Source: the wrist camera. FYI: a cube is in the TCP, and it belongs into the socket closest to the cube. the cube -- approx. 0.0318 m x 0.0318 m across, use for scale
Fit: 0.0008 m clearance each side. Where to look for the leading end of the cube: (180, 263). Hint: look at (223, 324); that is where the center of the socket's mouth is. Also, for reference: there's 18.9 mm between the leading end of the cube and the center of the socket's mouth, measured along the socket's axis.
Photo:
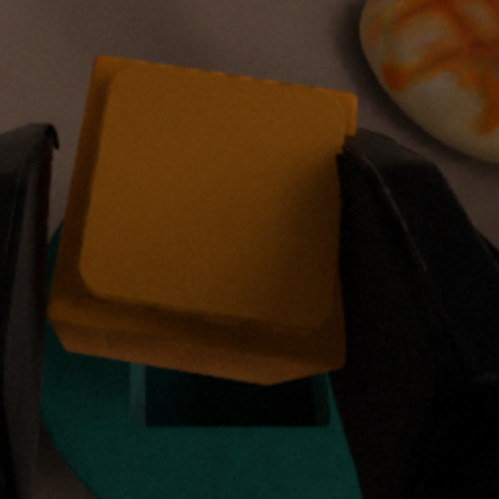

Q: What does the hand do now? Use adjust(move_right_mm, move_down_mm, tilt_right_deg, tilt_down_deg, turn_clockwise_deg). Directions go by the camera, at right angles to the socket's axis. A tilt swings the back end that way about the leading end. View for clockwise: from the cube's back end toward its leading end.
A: adjust(6.2, 7.0, -9, -1, -9)
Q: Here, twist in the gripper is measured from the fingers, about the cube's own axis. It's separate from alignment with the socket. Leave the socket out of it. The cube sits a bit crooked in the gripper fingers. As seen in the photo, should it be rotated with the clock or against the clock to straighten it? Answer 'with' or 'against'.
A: against
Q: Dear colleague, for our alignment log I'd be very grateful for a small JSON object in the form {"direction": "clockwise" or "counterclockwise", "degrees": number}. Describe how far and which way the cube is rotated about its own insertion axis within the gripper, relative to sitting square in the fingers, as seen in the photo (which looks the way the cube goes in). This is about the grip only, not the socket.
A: {"direction": "clockwise", "degrees": 9}
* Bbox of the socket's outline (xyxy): [129, 228, 331, 427]
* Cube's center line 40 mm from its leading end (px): (212, 194)
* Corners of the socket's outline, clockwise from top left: (129, 234), (311, 228), (331, 427), (130, 426)
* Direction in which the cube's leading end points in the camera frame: [-0.01, 0.38, 0.93]
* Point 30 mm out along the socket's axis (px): (221, 295)
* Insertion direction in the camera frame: [0.14, 0.39, 0.91]
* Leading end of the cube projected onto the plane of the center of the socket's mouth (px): (186, 285)
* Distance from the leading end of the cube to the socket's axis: 9 mm
